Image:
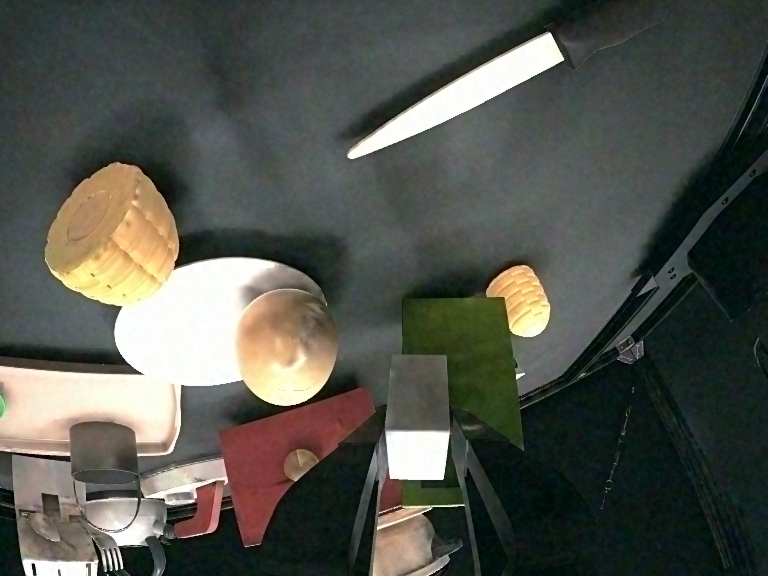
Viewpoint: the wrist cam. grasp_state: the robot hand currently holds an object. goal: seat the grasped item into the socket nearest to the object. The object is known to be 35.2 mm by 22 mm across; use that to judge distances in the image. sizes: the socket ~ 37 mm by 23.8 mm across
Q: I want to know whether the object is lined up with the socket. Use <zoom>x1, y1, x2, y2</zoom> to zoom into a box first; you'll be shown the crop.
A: <zoom>340, 300, 550, 510</zoom>
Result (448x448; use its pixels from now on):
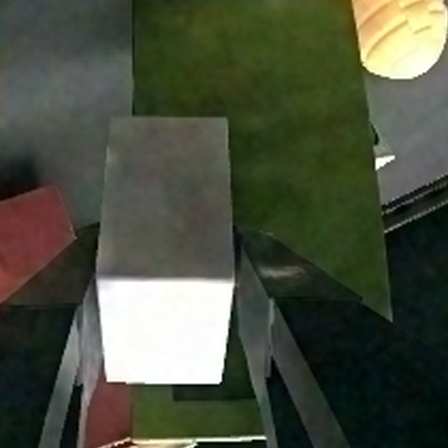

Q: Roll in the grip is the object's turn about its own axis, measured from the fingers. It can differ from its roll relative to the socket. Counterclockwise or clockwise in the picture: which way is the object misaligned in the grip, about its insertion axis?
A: clockwise

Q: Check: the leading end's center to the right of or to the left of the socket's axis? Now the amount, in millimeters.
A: left, 13.0 mm

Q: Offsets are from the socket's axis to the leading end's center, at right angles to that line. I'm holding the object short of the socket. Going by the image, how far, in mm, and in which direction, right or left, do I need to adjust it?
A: 13.0 mm, right

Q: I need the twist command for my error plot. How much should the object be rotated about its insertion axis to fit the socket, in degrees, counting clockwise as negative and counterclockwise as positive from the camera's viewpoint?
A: 2°

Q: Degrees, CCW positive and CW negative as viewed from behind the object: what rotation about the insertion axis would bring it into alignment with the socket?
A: 2°

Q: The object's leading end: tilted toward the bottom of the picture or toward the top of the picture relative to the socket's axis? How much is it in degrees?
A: down, 21°

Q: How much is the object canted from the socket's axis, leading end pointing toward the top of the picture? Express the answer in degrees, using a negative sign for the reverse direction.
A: -21
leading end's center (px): (166, 306)
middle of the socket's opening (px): (225, 316)
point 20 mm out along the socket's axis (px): (234, 299)
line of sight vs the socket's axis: 11°
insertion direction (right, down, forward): [0.06, 0.55, 0.83]
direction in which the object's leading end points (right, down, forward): [0.06, 0.82, 0.57]

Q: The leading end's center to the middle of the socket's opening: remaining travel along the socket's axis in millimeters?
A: Can't tell exactly from nearly end-on: roughly 14 to 33 mm. A side view would settle it.
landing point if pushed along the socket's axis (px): (164, 319)
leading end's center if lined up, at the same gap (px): (232, 302)
